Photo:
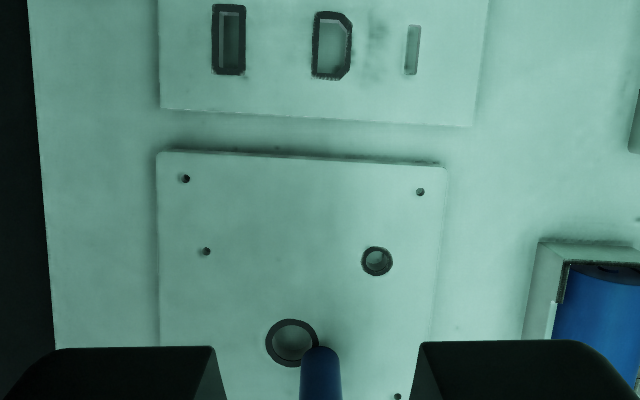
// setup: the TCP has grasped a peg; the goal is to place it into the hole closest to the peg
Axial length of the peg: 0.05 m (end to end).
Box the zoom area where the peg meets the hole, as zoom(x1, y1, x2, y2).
zoom(200, 230, 370, 400)
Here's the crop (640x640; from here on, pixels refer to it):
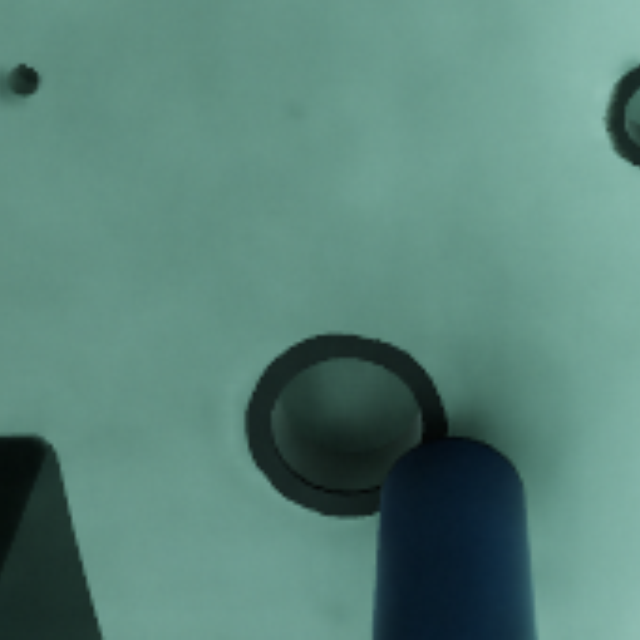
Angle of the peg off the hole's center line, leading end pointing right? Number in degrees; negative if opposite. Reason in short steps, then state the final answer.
Leading end at (452, 500)
20 mm back along its center line: (454, 613)
If it were straight, that would be at (454, 617)
The difference has a component of 0.1 px left
At about 10.18 px/mm, that's 0.1 / 10.18 = 0.0 mm
Its tail end leans asin(0.0 / 20) = 0° that way
Final answer: 0
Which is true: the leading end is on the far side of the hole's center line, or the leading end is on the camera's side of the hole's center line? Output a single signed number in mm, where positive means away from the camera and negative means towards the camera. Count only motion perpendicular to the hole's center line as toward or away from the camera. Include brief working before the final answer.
Leading end at (452, 500), hole at (346, 427)
Gap along the axis ≈ 2.9 mm
Pushed straight in, it lands at (452, 485)
Its miss has a component of 53.5 px away from the camera
Scale that way ≈ 8.1 px/mm
Offset = 53.5 / 8.1 = 6.6 mm
Final answer: 6.6
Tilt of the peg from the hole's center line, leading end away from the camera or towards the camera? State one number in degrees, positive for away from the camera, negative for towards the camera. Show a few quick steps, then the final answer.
If it were straight, the peg would be seen about 33° from end-on
It's seen about 32° from end-on
Its tail end leans 33 - 32 = 1° towards the camera, so its leading end points away from the camera
Final answer: 1
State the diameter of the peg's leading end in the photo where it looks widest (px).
145 px
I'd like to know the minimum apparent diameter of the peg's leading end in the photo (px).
131 px
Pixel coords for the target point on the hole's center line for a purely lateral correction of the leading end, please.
(345, 441)
